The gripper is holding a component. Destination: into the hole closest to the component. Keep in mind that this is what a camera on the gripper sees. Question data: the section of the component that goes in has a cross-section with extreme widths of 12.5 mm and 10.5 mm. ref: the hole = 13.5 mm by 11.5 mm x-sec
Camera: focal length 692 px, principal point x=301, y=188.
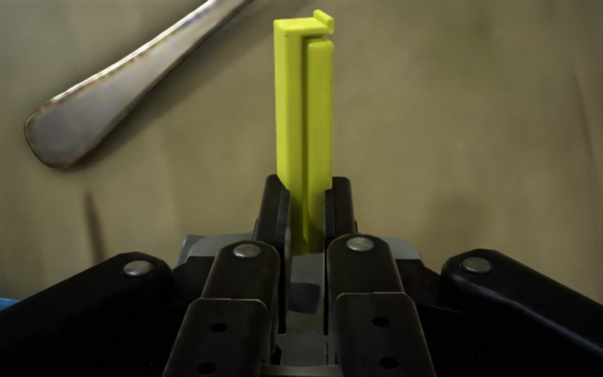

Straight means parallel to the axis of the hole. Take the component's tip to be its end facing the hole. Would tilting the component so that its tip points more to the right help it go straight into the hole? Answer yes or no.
no
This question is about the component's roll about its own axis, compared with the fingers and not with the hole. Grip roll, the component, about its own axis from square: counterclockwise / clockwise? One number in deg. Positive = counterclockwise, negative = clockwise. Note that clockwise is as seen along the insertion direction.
17
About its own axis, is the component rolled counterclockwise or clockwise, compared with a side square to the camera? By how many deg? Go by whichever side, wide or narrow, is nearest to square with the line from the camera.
counterclockwise, 16°
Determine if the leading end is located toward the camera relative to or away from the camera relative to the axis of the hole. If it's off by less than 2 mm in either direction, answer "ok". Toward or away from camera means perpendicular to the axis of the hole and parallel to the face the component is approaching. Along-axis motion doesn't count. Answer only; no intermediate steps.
ok
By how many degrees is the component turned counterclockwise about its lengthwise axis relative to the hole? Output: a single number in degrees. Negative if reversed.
17
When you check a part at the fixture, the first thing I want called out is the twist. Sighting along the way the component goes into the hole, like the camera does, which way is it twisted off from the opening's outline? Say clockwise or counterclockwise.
counterclockwise
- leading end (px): x=303, y=247
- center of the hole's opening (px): x=298, y=296
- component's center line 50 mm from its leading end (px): x=302, y=43
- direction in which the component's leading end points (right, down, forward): [0.01, 0.91, 0.42]
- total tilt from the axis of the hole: 7°
